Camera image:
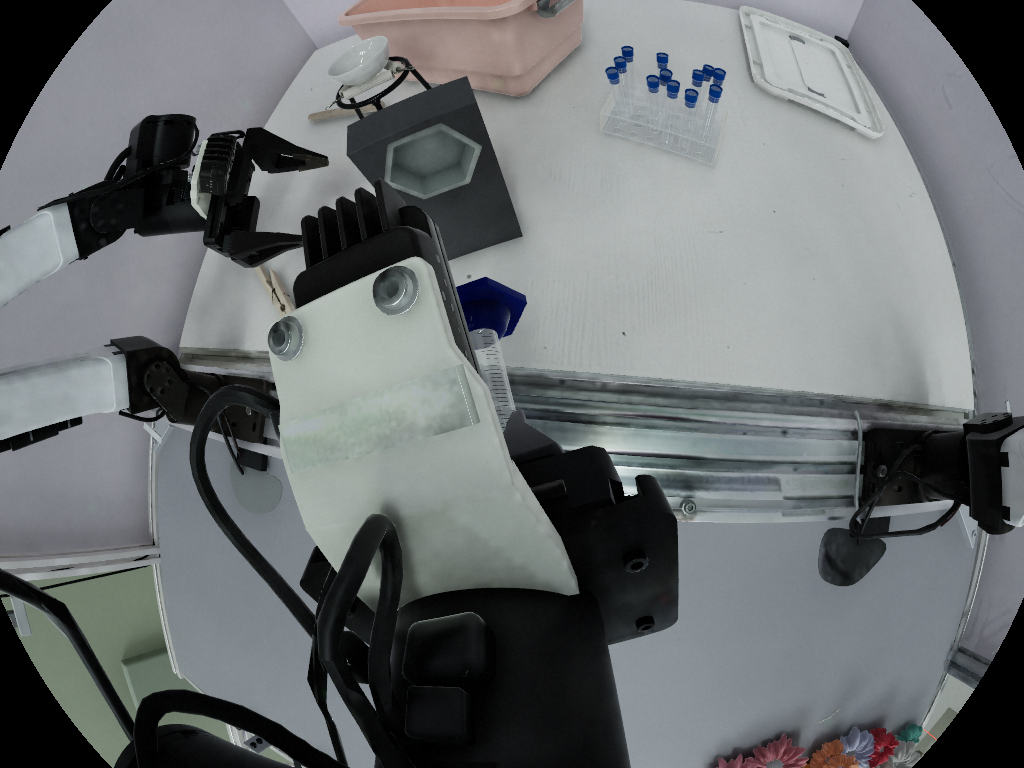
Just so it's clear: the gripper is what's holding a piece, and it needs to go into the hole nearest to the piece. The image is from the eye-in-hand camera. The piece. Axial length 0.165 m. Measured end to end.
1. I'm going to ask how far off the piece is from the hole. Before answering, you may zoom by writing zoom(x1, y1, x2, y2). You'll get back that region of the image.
zoom(170, 0, 640, 470)
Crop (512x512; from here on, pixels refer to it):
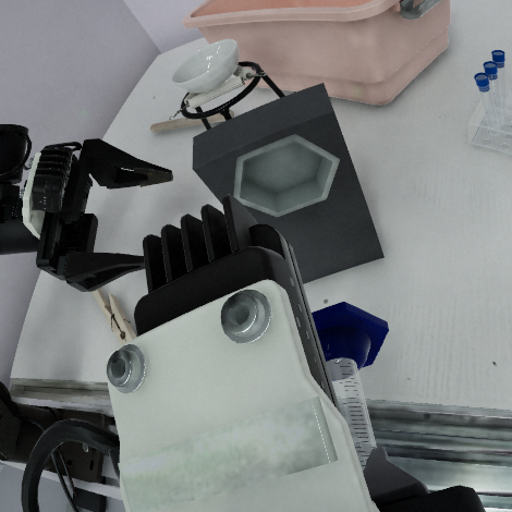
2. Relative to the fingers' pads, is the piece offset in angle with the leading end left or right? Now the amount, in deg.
0°
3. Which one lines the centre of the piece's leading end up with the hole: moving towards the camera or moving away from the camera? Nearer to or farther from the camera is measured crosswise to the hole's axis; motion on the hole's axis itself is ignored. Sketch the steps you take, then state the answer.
Leading end at (331,340), hole at (285,179)
Gap along the axis ≈ 118.3 mm
Pushed straight in, it lands at (295,180)
Its miss has a component of 3.1 px away from the camera
Scale that way ≈ 1.09 px/mm
Offset = 3.1 / 1.09 = 2.8 mm
Final answer: towards
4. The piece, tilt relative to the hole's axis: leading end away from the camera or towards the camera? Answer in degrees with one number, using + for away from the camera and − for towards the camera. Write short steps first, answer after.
If it were straight, the piece would be seen about 66° from end-on
It's seen about 54° from end-on
Its tail end leans 66 - 54 = 12° towards the camera, so its leading end points away from the camera
Final answer: +12
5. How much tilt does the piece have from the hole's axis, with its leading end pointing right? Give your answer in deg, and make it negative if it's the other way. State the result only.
+1
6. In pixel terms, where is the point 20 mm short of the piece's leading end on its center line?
(338,374)
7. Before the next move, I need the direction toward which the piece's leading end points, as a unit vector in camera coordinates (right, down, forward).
[-0.22, -0.89, 0.40]
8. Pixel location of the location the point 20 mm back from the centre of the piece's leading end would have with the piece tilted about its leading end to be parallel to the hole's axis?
(339,377)
